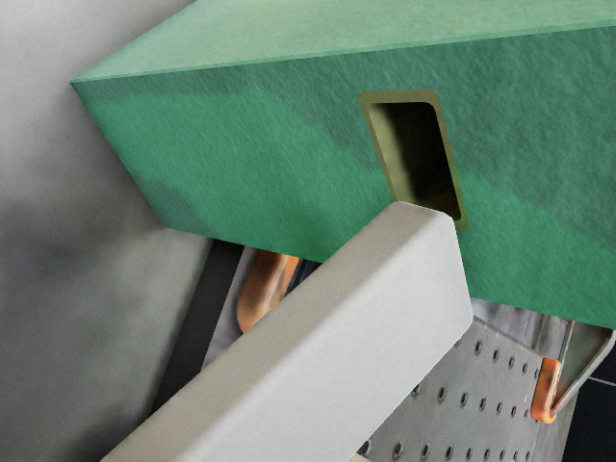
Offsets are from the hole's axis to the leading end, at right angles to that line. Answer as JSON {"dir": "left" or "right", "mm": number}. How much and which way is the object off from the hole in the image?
{"dir": "right", "mm": 8.7}
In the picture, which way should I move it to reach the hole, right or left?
left
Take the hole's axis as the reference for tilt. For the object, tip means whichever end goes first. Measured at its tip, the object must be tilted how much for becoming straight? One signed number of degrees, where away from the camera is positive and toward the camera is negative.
+7°
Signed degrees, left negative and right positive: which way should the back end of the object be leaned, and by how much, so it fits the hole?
+10°
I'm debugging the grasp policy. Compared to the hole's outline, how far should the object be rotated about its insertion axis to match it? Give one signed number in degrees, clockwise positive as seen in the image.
2°
